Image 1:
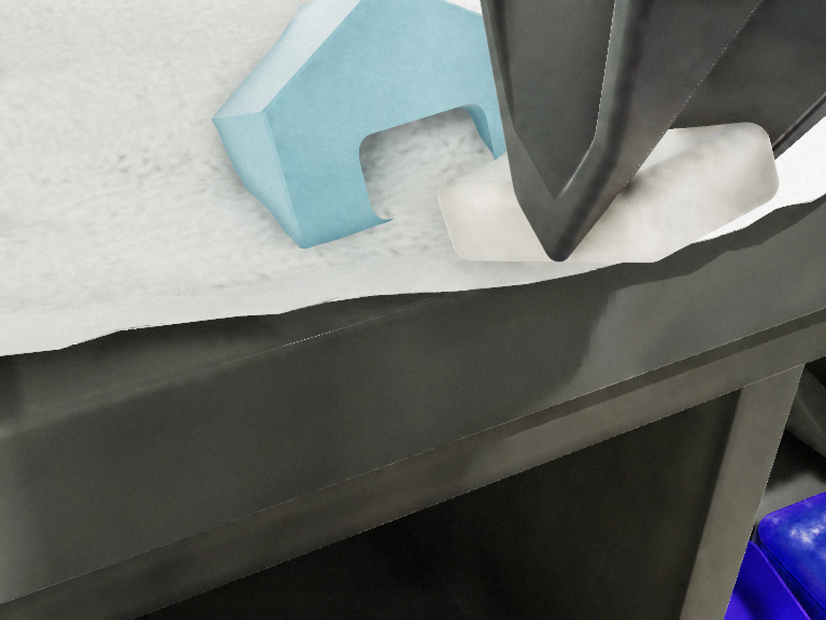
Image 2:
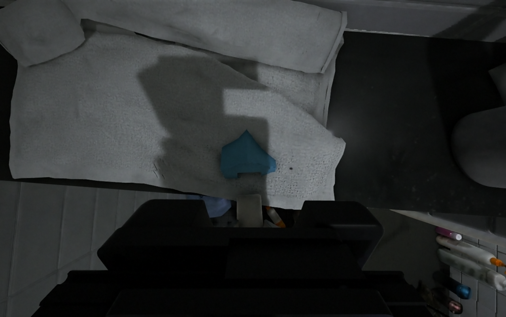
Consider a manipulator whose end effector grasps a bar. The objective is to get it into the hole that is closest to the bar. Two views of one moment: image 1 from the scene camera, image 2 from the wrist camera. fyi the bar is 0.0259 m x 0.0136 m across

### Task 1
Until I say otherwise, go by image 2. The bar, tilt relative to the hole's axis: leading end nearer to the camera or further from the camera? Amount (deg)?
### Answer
further, 2°
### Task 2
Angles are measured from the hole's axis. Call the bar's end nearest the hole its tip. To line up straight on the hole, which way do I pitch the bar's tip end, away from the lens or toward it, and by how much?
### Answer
Toward the lens, 2°
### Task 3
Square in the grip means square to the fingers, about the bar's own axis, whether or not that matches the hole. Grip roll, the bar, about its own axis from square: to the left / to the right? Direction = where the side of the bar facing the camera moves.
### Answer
left
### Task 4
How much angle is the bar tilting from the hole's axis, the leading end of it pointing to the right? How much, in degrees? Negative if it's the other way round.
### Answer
-1
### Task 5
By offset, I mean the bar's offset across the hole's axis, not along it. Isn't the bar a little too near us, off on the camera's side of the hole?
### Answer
No
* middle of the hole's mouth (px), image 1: (430, 160)
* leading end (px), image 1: (500, 197)
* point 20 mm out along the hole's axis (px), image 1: (489, 159)
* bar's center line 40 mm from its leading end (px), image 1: (670, 189)
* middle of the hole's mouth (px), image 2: (249, 175)
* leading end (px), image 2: (249, 195)
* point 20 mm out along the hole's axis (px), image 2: (249, 192)
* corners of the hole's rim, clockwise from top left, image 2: (235, 172), (261, 171), (261, 177), (237, 178)
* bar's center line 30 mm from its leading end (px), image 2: (250, 225)
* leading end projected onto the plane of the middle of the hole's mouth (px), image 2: (248, 177)
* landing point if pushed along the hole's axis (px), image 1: (434, 194)
